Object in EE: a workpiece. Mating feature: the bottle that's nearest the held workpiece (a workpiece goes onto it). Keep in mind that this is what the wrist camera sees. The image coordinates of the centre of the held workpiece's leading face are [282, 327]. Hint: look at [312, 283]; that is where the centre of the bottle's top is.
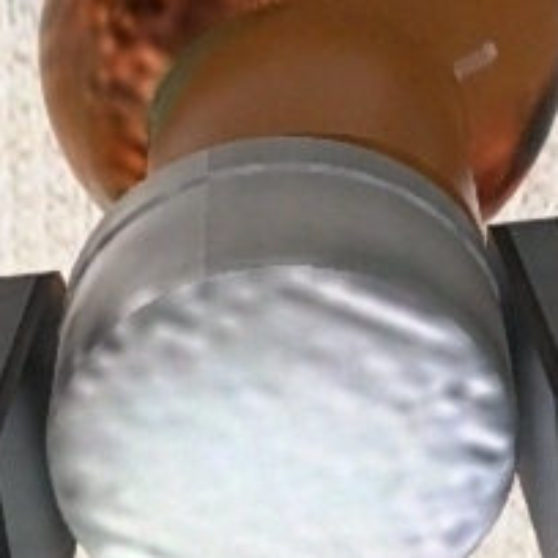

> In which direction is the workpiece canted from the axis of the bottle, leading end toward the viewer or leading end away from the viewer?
Away
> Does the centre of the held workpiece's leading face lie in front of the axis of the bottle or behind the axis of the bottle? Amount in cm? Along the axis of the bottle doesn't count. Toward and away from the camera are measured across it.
Behind, 0.01 cm
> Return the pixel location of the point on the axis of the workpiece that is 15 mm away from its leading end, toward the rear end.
[288, 431]
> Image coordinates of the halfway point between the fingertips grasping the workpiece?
[285, 367]
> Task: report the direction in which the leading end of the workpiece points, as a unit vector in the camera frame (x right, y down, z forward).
[-0.03, -0.43, 0.90]
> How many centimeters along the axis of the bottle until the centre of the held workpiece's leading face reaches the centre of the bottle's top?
0.61 cm
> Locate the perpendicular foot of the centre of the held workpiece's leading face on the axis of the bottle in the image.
[315, 323]
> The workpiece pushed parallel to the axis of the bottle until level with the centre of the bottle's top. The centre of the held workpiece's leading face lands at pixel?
[280, 287]
